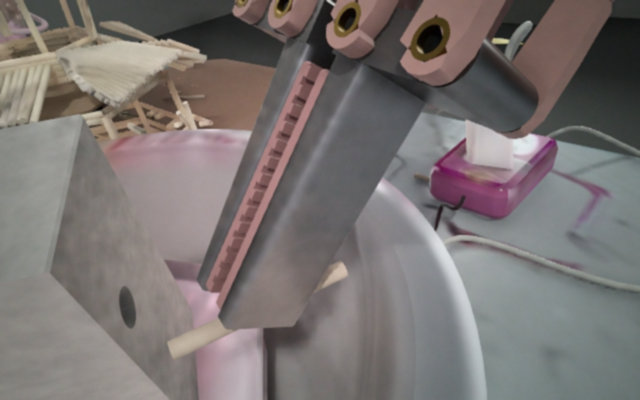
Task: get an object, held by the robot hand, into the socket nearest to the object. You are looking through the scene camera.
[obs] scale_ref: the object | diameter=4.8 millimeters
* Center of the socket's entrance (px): (127, 307)
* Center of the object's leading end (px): (170, 351)
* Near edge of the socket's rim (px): (119, 307)
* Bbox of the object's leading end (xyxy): [167, 341, 174, 360]
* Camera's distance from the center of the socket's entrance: 11.1 cm
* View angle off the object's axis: 85.0°
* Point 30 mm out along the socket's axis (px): (252, 274)
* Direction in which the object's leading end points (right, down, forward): [-0.87, 0.35, -0.35]
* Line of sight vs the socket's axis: 71.5°
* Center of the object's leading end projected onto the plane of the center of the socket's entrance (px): (138, 360)
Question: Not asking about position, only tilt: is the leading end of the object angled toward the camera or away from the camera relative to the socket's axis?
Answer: Toward
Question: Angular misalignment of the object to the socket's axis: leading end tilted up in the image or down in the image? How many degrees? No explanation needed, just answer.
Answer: Down, 10.0°
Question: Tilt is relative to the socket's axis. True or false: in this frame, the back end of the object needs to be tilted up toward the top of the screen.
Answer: False
